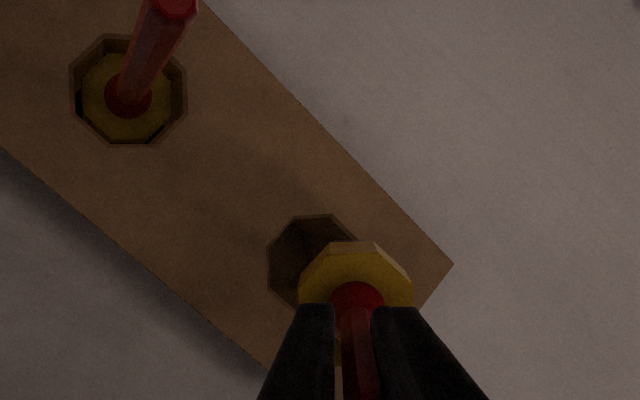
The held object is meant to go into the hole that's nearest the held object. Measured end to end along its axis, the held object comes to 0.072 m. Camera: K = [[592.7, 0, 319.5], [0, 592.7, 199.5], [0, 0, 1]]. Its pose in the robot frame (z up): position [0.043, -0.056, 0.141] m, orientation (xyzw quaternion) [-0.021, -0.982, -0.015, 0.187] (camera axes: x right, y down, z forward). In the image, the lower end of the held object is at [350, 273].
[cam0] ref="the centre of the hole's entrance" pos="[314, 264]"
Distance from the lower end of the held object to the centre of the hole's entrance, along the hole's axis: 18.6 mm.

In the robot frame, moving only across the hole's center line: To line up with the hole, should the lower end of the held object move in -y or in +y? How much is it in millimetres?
0.0 mm
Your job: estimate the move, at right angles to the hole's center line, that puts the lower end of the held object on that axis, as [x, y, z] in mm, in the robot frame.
[1.7, 0.0, 0.0]
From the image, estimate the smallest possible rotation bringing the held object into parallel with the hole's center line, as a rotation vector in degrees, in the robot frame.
[4, -23, 0]
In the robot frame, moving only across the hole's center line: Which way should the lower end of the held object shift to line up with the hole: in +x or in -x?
+x
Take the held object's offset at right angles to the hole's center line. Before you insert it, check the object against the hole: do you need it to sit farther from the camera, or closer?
Closer
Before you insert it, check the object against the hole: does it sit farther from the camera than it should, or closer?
Farther
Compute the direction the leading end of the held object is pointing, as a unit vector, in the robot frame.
[-0.39, -0.06, -0.92]
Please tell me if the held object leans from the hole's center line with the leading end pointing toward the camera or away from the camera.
Away
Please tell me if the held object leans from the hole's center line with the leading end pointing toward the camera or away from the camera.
Away
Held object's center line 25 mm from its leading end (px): [354, 303]
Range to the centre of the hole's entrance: 15.5 cm
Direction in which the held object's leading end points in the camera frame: [0.02, -0.10, 1.00]
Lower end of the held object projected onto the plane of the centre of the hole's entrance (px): [320, 264]
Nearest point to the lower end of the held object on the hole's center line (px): [343, 274]
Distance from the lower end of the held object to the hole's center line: 1.7 mm
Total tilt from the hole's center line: 23°
